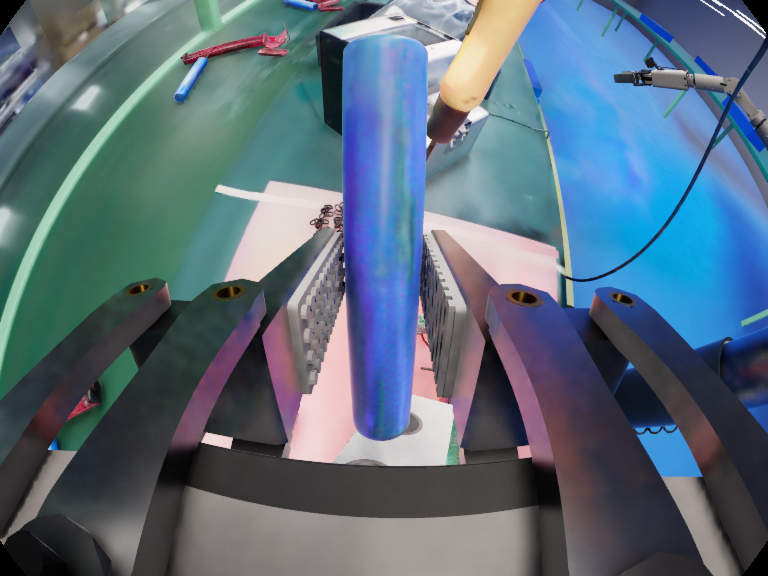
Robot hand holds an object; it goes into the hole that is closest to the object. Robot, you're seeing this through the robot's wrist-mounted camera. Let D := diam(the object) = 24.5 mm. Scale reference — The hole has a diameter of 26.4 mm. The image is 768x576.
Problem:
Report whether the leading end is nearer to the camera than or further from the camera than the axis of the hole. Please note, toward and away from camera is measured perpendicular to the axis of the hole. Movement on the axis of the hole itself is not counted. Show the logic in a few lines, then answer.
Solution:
Leading end at (381, 422), hole at (369, 479)
Gap along the axis ≈ 33.7 mm
Pushed straight in, it lands at (369, 475)
Its miss has a component of 4.4 px further from the camera
Scale that way ≈ 1.35 px/mm
Offset = 4.4 / 1.35 = 3.3 mm
Answer: Further

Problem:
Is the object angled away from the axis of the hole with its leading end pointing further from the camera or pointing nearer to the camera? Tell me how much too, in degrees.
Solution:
15 degrees further

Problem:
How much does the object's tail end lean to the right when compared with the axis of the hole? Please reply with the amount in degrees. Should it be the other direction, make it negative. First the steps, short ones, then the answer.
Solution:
Leading end at (381, 422)
50 mm back along its center line: (382, 326)
If it were straight, that would be at (404, 316)
The difference has a component of 18.5 px to the left
At about 2.7 px/mm, that's 18.5 / 2.7 = 6.9 mm
Its tail end leans asin(6.9 / 50) = 8° that way, so its leading end points to the right
Answer: -8

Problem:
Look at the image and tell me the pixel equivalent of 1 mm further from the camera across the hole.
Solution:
1.4

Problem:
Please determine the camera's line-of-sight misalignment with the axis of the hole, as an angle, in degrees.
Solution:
45

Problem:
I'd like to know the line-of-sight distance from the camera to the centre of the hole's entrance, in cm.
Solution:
16.3 cm

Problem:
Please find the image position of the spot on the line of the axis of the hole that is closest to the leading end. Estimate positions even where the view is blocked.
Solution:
(382, 426)
